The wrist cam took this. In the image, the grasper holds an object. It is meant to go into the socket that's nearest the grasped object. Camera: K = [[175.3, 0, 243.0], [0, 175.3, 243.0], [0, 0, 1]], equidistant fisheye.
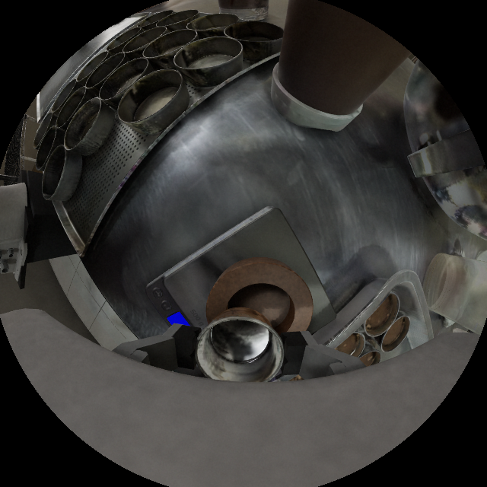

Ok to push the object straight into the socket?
No. Tilt the object's tail end 10 degrees further from the camera, pivoting on its leading end. Shift the object 12 mm to the right and 10 mm nearer to the camera. Then guide it straight in.
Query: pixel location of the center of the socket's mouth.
(260, 316)
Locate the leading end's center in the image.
(240, 337)
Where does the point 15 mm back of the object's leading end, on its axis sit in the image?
(239, 349)
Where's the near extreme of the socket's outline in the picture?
(260, 283)
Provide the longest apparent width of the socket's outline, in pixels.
70
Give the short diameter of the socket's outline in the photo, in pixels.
60
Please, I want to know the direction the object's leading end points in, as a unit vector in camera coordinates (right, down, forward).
[0.01, 0.09, 1.00]
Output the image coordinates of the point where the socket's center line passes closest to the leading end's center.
(261, 323)
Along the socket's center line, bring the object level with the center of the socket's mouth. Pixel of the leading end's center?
(240, 329)
